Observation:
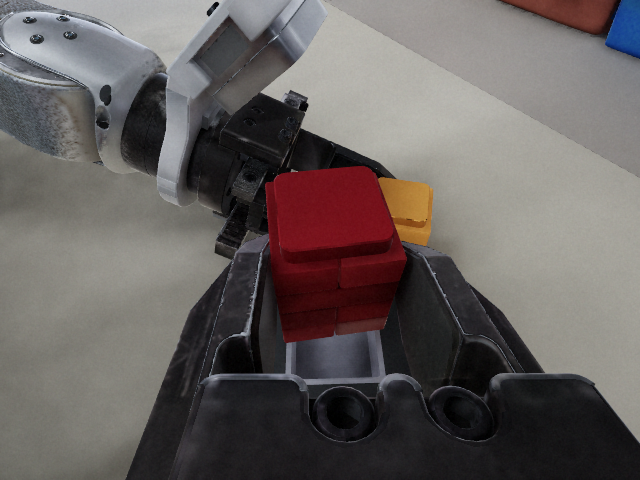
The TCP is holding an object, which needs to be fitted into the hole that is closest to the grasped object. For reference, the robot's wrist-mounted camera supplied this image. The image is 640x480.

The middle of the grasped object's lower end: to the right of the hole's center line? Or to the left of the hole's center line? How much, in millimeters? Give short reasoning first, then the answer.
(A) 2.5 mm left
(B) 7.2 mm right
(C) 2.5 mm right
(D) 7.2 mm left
Bottom at (327, 293), hole at (333, 336)
Gap along the axis ≈ 29.0 mm
Pushed straight in, it lands at (327, 329)
Its miss has a component of 6.3 px left
Scale that way ≈ 2.48 px/mm
Offset = 6.3 / 2.48 = 2.5 mm
Answer: A
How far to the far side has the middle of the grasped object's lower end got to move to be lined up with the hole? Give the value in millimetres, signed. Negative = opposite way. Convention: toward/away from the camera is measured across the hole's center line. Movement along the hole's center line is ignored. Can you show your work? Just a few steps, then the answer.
Bottom at (327, 293), hole at (333, 336)
Gap along the axis ≈ 29.0 mm
Pushed straight in, it lands at (327, 329)
Its miss has a component of 6.6 px to the far side
Scale that way ≈ 2.34 px/mm
Offset = 6.6 / 2.34 = 2.8 mm
Answer: -2.8
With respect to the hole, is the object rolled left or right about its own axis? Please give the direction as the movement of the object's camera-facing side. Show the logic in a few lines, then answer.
Across its bottom, its midline runs from (280, 299) to (372, 287)
Matched to the hole, that would run from (280, 294) to (373, 292)
So it's rolled about 7° right
Answer: right
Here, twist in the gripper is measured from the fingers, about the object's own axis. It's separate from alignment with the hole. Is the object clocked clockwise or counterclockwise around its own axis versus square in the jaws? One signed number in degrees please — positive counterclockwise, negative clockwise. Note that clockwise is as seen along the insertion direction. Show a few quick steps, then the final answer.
Across its bottom, its midline runs from (280, 299) to (372, 287)
Square in the fingers, that would run from (280, 293) to (373, 293)
So it's rolled about 8° counterclockwise
Answer: 8
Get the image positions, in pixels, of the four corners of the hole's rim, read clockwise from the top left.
(292, 300), (370, 298), (380, 377), (290, 379)
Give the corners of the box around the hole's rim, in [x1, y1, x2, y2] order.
[290, 298, 380, 379]
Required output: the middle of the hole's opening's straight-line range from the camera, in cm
14.6 cm
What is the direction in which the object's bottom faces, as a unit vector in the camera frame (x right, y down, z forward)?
[0.00, 0.63, 0.78]
